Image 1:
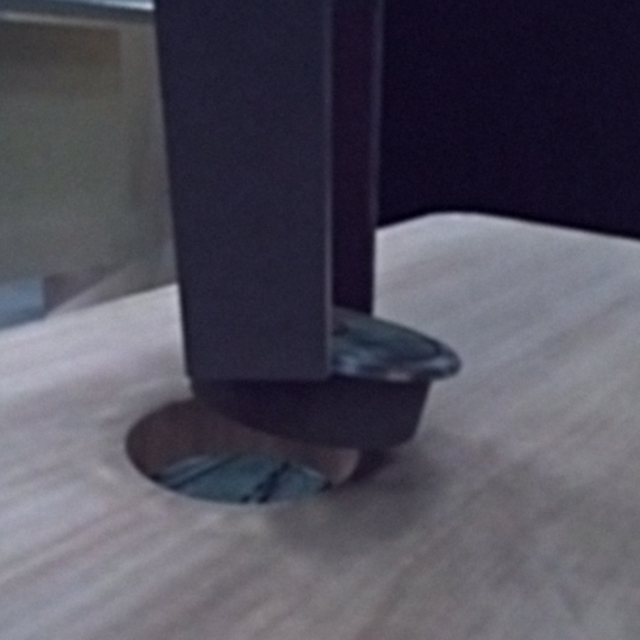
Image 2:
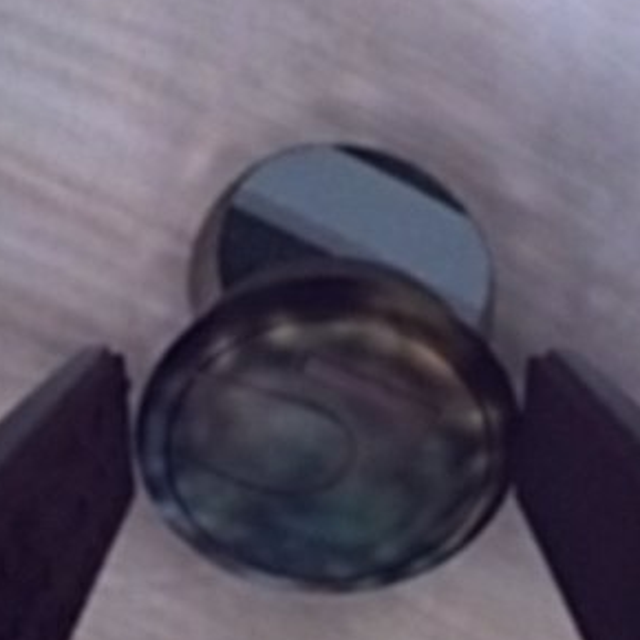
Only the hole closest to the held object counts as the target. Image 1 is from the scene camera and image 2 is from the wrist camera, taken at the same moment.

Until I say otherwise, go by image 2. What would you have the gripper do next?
Swing the held object's tail end 11° left and 3° toward the camera, pivoting on its leading end. Shift the held object 4 mm left and 10 mm toward the camera. Then guide it straight in.
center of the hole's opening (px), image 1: [242, 440]
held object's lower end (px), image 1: [302, 403]
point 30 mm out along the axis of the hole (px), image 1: [247, 285]
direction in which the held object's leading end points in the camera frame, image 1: [-0.18, 0.89, 0.41]
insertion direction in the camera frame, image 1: [-0.03, 0.85, 0.53]
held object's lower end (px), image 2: [329, 396]
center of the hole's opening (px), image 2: [337, 298]
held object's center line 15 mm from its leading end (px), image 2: [331, 461]
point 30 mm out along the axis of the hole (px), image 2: [299, 386]
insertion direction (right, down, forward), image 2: [0.14, -0.54, 0.83]
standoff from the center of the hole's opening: 9 mm
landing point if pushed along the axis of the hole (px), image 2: [339, 369]
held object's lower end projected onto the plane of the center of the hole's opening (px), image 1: [298, 448]
